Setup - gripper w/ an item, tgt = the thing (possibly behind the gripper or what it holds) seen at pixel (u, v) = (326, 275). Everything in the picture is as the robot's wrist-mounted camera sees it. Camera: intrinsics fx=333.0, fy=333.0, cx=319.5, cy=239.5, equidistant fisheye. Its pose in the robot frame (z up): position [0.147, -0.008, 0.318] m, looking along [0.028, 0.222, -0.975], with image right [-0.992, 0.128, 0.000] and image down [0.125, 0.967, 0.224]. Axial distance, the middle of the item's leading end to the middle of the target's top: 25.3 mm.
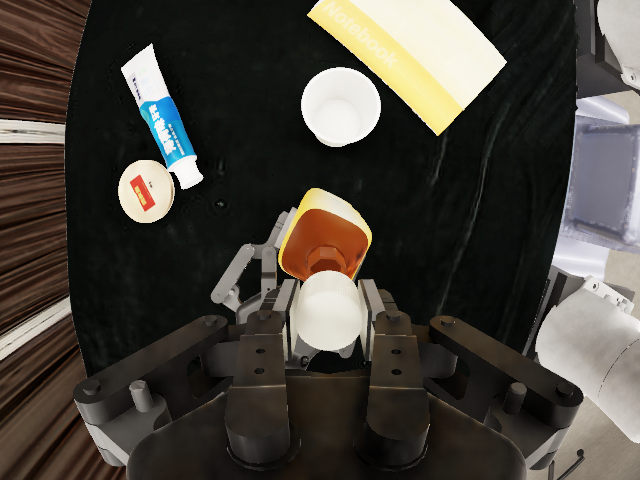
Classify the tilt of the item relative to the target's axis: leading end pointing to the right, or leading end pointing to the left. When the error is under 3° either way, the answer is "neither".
neither
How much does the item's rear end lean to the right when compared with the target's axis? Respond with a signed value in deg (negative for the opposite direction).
-1
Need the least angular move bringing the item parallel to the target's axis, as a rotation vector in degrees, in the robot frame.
[1, -1, 0]
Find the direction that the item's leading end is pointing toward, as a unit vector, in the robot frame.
[-0.03, -0.02, -1.00]
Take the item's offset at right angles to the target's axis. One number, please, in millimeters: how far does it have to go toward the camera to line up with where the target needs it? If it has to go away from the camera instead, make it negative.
+3.2 mm
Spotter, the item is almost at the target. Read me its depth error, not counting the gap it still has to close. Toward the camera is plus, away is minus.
-3.2 mm
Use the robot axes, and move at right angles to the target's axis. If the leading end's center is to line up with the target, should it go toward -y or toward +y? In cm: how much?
0.32 cm -y
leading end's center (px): (328, 298)
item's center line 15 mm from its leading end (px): (328, 312)
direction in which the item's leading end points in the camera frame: [0.02, -0.24, 0.97]
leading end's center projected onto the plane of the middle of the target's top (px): (327, 280)
